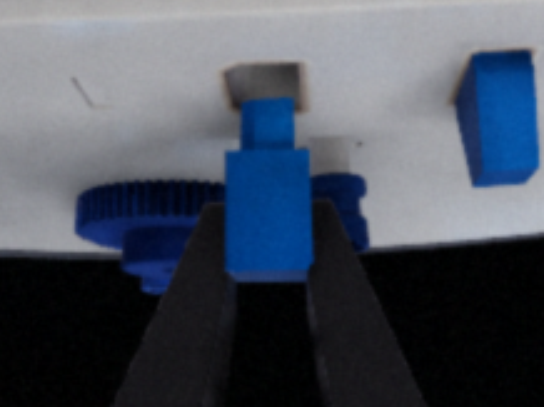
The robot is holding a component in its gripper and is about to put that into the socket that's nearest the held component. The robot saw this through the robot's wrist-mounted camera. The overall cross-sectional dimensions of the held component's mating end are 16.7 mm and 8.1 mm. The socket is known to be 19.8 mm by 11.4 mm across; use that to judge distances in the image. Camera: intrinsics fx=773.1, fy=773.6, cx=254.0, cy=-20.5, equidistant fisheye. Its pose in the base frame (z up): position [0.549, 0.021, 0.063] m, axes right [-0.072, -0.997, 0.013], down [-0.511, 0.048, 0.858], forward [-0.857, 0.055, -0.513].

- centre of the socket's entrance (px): (264, 90)
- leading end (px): (266, 114)
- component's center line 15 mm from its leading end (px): (268, 207)
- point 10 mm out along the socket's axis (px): (265, 149)
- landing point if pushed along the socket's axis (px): (266, 91)
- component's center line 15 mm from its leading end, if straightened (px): (268, 205)

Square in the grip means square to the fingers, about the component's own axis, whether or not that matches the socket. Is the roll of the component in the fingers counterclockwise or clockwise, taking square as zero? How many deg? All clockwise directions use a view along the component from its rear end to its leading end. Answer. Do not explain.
3 degrees clockwise

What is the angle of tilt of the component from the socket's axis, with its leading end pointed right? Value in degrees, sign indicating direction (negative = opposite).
0

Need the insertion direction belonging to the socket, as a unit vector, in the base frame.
[0.00, 0.00, -1.00]

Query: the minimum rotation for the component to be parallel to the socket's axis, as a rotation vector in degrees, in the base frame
[0, 4, 0]

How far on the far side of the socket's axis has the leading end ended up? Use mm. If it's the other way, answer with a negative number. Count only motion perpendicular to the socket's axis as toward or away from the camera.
+0.4

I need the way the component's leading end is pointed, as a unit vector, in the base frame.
[0.07, -0.01, -1.00]

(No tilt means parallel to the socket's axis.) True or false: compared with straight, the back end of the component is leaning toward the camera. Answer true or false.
false

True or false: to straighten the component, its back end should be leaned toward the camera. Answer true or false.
true
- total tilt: 4 degrees
